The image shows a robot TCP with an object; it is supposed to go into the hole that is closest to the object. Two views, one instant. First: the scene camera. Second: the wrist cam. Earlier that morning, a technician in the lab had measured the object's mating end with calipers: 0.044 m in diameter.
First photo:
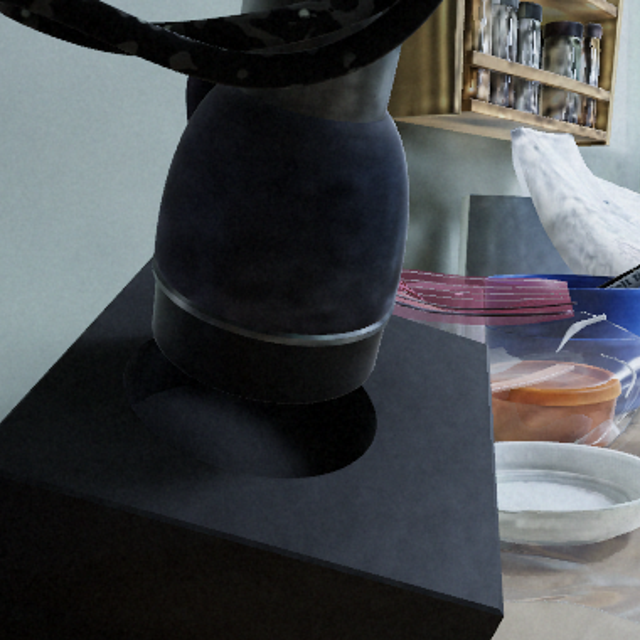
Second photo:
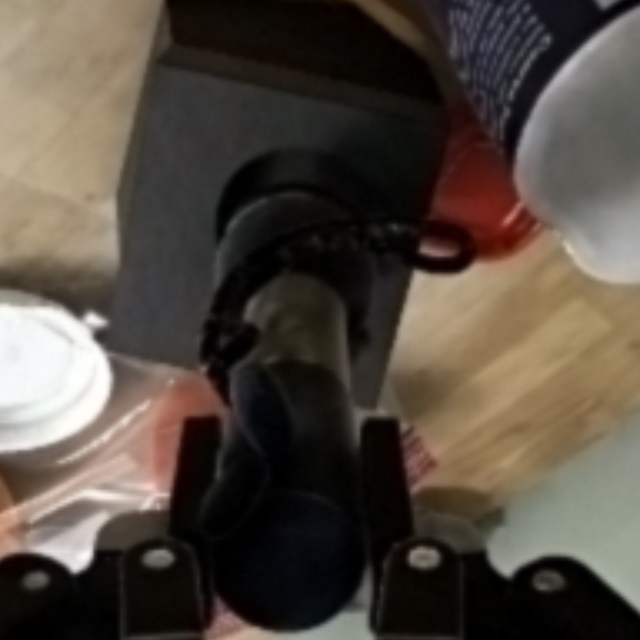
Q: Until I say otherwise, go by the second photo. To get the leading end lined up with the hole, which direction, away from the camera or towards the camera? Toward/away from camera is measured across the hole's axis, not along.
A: Towards

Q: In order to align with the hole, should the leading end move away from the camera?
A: No

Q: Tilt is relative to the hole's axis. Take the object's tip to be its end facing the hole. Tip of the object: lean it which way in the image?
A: Right

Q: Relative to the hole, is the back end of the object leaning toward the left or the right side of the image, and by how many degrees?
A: Toward the right side, 4 degrees

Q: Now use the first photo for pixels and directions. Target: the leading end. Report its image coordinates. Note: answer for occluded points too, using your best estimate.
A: (267, 341)

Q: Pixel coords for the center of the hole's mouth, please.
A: (255, 393)

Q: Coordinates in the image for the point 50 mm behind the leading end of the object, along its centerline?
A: (313, 72)

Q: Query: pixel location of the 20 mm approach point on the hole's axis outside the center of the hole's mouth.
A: (278, 305)

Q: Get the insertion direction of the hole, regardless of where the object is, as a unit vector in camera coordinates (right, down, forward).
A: [-0.30, 0.80, 0.52]

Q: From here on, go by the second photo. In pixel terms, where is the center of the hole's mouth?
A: (299, 228)

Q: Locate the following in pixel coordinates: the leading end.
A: (296, 251)

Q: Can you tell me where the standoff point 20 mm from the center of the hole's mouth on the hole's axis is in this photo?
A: (294, 253)

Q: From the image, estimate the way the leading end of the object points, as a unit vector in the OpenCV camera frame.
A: [0.03, -0.29, 0.96]

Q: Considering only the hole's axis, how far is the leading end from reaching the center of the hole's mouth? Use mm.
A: 10.3 mm

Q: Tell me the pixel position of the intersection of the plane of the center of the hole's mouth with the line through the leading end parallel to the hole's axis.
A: (299, 238)

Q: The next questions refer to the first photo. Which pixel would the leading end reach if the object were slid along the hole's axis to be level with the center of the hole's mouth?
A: (256, 384)
